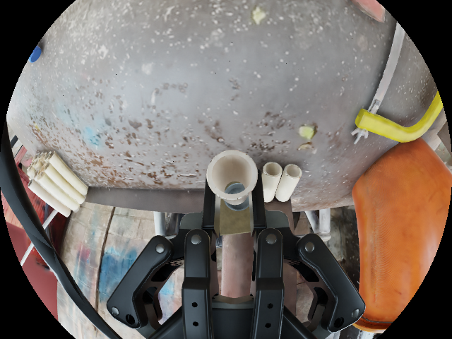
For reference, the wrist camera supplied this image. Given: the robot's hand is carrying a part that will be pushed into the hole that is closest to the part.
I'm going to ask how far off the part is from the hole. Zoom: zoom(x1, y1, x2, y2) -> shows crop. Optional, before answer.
zoom(170, 140, 290, 260)
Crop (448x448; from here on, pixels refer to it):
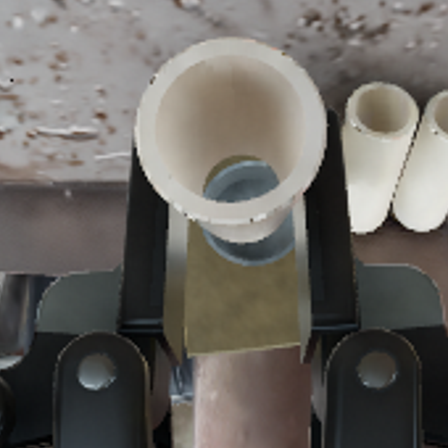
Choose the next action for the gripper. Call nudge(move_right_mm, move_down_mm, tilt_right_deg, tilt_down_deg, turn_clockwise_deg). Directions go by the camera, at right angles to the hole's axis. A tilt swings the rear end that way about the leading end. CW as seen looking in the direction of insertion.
nudge(2.3, -0.5, 0, -7, 0)
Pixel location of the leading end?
[241, 193]
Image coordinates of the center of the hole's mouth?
[253, 212]
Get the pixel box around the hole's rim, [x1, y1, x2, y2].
[204, 165, 302, 261]
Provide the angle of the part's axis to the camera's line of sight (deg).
7
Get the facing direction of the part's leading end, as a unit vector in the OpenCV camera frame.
[0.08, 0.26, 0.96]
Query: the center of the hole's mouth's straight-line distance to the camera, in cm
15.2 cm
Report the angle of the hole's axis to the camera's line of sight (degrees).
12
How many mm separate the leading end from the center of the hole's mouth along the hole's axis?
Unclear from nearly end-on: about 12 to 29 mm. A look from the side would settle it.
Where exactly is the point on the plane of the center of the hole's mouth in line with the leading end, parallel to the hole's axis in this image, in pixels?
[244, 214]
